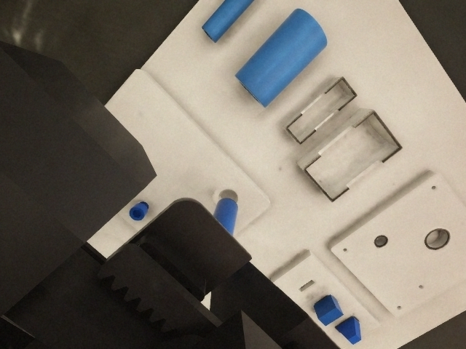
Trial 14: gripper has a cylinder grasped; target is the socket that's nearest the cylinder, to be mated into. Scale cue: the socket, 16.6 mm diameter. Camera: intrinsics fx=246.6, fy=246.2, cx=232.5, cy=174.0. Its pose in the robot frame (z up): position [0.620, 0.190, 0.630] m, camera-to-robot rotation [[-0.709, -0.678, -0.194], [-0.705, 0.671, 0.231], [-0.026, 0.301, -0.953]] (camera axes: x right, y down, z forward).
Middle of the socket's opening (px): [227, 198]
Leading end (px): [227, 207]
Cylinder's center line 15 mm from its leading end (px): [224, 219]
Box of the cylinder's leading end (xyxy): [216, 197, 238, 216]
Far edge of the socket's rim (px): [226, 207]
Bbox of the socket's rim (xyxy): [218, 189, 237, 207]
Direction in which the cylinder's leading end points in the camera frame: [0.12, -0.40, 0.91]
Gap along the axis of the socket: 31 mm
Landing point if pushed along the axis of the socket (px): [229, 191]
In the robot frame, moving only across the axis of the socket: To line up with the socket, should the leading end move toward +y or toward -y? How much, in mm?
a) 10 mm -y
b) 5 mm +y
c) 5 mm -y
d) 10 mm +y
b
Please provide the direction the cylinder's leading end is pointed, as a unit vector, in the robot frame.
[0.01, -0.14, -0.99]
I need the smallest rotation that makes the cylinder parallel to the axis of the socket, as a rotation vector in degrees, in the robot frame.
[8, 1, 0]
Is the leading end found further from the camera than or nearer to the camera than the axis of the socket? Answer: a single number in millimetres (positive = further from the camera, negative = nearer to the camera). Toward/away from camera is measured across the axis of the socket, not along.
-6
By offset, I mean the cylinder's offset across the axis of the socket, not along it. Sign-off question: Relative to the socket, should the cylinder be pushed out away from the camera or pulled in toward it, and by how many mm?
Out away from the camera, 6 mm
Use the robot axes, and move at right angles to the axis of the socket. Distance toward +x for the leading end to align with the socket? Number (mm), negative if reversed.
-4
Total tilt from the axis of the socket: 8 deg
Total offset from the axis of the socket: 6 mm
